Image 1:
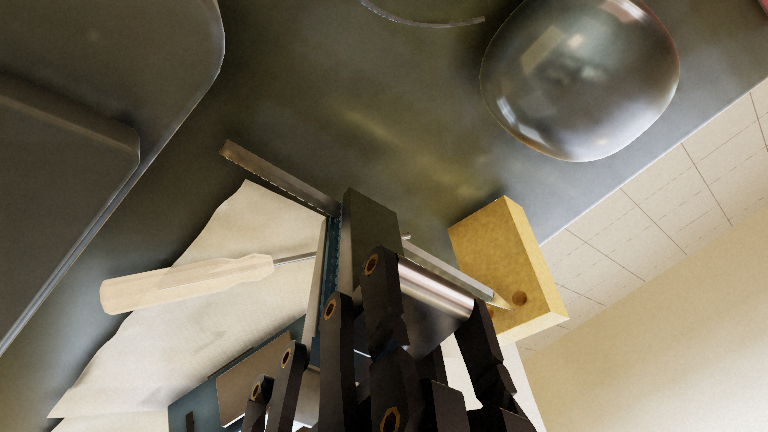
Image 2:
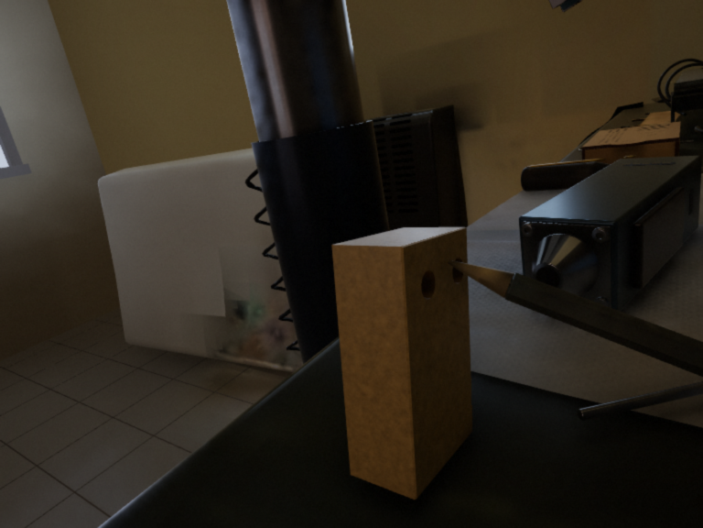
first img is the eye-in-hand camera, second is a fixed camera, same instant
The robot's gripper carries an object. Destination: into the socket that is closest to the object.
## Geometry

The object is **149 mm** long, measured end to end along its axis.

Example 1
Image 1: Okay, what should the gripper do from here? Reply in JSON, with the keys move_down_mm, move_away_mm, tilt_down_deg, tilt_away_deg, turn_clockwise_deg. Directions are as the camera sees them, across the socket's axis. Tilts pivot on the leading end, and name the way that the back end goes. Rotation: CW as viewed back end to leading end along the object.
{"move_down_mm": -6.2, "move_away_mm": 1.8, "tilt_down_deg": 8, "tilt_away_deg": -23, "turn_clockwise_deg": 0}

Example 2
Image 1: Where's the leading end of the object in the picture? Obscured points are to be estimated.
(514, 310)

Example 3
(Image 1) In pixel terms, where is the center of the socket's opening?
(519, 298)

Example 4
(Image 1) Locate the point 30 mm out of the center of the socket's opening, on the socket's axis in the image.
(488, 286)

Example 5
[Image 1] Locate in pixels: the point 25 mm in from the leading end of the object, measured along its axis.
(474, 288)

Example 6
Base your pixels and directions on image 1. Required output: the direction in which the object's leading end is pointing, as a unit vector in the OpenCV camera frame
[0.82, 0.47, 0.33]

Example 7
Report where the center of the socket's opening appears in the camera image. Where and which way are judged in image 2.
(428, 284)

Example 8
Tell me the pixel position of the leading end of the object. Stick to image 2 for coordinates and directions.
(448, 261)

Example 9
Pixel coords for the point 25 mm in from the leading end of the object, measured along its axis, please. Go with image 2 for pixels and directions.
(545, 298)

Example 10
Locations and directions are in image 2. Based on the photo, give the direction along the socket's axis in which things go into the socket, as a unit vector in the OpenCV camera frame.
[-0.80, -0.04, 0.59]

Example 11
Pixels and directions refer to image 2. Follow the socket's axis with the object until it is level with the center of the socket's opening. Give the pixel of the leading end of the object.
(432, 261)

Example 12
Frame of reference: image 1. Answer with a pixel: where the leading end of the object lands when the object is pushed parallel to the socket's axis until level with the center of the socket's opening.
(518, 311)
